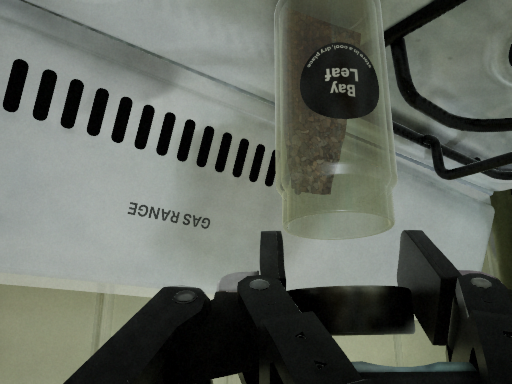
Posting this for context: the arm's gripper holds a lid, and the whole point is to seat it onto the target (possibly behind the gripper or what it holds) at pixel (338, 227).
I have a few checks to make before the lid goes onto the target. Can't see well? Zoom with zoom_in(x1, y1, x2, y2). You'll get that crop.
zoom_in(240, 170, 450, 380)
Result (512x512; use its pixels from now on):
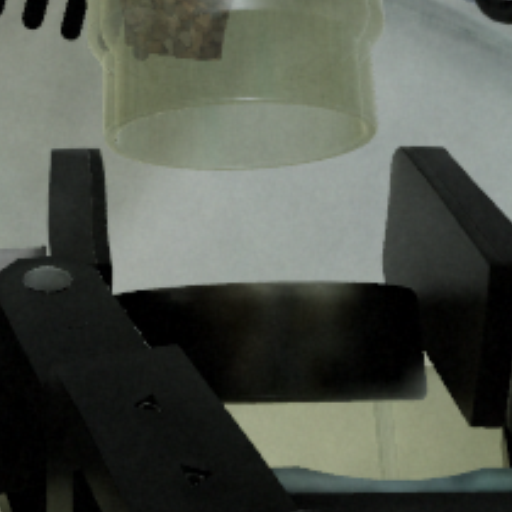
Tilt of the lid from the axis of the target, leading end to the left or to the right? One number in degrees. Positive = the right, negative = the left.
-1
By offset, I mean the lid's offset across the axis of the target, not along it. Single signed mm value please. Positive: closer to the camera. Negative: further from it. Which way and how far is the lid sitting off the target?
-3
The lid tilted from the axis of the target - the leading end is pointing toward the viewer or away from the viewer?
toward
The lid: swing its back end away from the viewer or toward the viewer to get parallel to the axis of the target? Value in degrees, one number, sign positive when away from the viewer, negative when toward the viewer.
-2
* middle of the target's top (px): (239, 140)
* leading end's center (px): (250, 296)
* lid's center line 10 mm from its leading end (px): (256, 372)
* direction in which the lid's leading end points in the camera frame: [-0.02, -0.96, 0.29]
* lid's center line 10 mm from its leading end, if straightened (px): (254, 372)
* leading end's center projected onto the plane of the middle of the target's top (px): (243, 145)
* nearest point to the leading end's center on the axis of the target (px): (246, 294)
